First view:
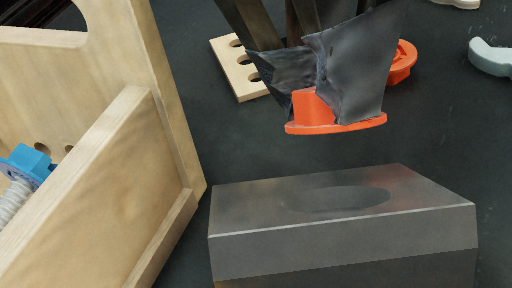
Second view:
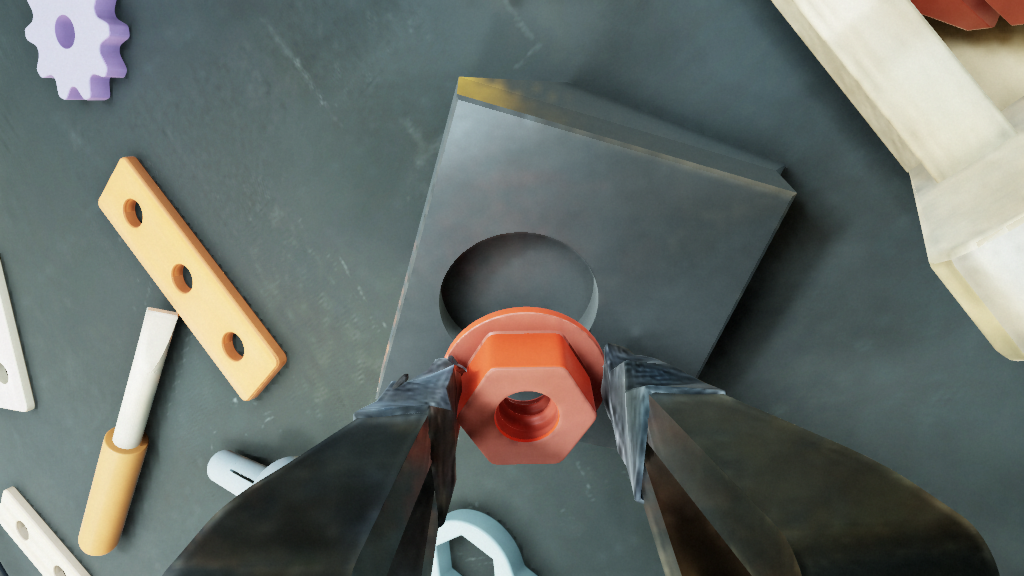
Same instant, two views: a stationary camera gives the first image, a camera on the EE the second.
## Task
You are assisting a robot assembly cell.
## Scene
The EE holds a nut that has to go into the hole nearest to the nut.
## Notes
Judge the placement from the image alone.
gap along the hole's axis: 24.5 mm
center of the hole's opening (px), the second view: (518, 304)
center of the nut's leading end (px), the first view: (335, 126)
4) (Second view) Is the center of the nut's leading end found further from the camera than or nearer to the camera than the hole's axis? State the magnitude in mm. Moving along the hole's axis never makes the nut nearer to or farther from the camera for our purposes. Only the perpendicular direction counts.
2.4 mm further
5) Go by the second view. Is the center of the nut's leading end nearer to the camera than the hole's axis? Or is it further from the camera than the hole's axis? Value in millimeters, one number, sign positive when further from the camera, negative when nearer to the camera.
2.4
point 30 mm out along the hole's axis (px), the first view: (327, 111)
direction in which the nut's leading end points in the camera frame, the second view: [-0.03, -0.49, 0.87]
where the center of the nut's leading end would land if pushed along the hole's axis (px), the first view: (342, 197)
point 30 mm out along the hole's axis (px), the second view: (525, 382)
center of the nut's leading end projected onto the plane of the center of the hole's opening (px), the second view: (518, 312)
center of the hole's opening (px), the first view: (336, 198)
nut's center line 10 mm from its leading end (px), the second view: (526, 406)
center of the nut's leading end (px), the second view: (523, 375)
